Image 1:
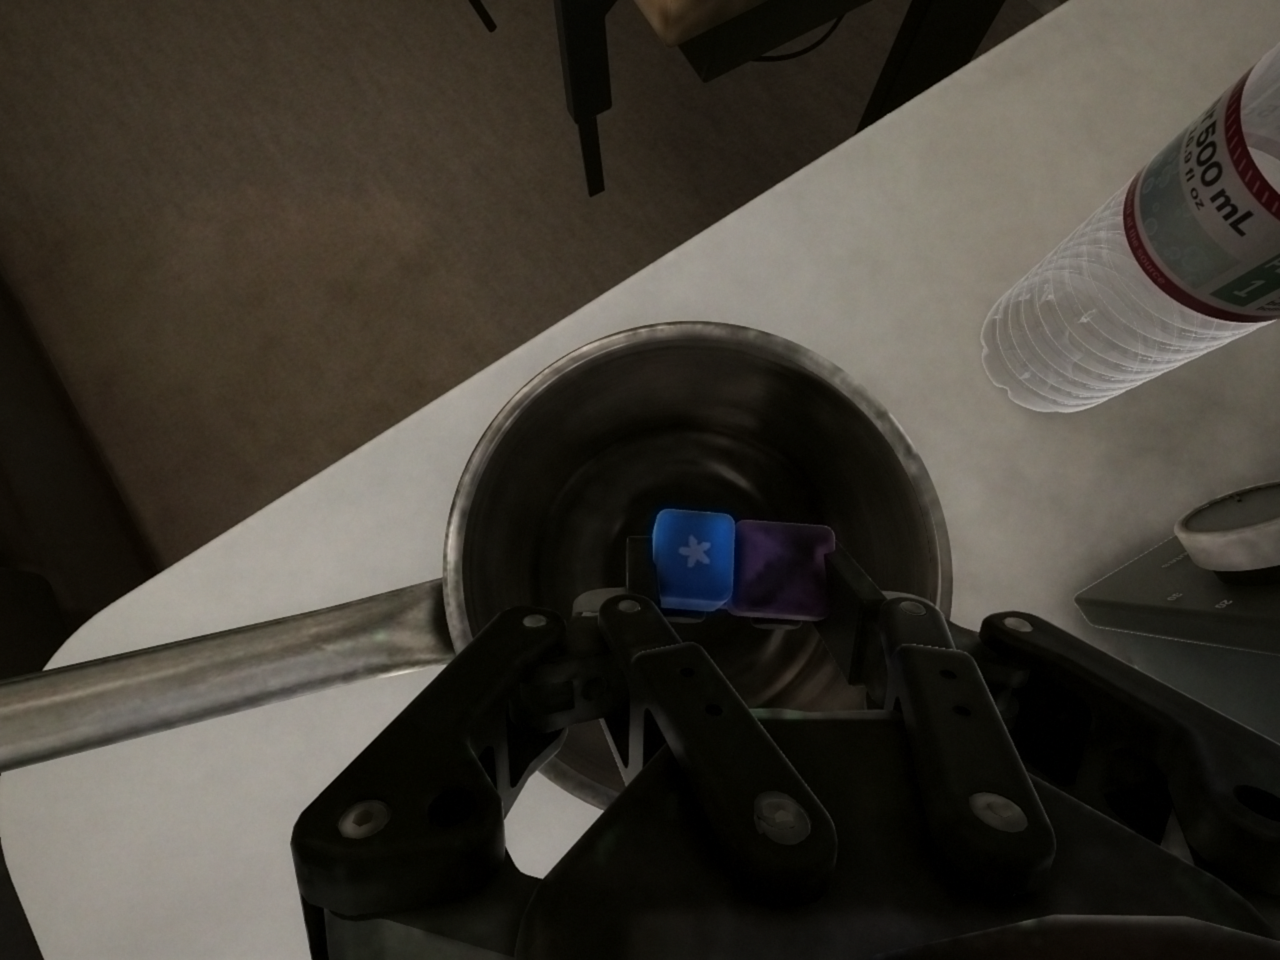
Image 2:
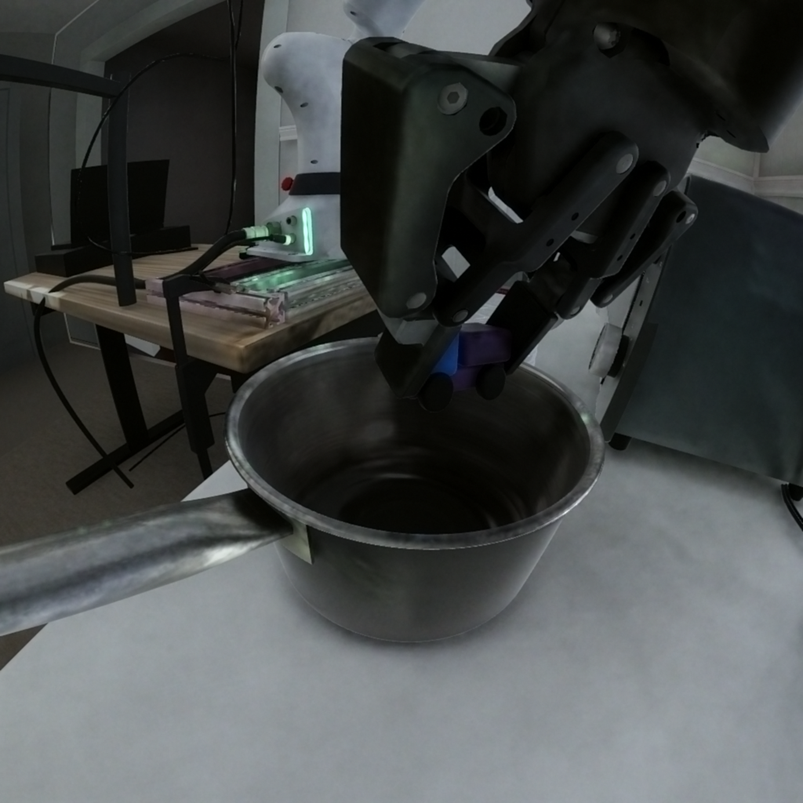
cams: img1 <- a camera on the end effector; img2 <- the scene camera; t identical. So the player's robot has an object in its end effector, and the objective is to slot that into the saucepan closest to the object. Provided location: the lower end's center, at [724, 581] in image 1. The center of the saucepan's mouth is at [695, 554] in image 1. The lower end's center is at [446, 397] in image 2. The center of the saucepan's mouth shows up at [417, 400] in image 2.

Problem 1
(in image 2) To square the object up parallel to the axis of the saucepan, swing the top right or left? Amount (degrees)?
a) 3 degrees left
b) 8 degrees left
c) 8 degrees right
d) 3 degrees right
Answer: d
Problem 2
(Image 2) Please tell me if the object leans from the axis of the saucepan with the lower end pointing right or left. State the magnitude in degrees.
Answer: Right, 3 degrees
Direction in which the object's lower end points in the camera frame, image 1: [-0.05, 0.35, 0.93]
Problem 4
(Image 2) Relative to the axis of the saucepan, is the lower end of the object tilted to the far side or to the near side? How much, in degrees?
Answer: Near side, 9 degrees
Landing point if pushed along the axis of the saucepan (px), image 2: [446, 404]
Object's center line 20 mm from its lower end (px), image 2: [449, 348]
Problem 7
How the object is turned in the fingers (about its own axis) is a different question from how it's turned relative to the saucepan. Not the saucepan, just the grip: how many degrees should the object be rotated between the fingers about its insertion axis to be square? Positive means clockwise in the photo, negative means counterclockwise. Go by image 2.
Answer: -4°
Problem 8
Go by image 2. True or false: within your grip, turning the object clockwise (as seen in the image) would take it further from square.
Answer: True
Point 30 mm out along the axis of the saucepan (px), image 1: [703, 544]
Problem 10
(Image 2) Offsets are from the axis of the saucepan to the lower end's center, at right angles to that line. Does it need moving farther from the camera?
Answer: Yes.
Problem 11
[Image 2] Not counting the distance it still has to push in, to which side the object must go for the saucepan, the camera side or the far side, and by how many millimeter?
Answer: To the far side, 1.0 mm.
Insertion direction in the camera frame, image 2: [-0.05, 0.88, 0.48]
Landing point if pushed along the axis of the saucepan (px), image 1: [723, 582]
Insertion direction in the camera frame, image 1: [0.02, 0.21, 0.98]
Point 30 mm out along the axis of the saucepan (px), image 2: [423, 331]
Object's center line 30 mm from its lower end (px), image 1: [745, 558]
